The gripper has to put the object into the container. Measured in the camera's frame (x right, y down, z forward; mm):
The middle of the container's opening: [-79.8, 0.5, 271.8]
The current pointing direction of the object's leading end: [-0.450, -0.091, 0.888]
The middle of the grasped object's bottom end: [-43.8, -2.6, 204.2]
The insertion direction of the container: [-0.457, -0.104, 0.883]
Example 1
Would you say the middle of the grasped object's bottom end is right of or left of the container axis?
Right

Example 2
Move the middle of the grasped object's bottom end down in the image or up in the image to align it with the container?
Down

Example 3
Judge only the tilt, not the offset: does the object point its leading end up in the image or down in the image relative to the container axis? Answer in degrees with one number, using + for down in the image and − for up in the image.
1
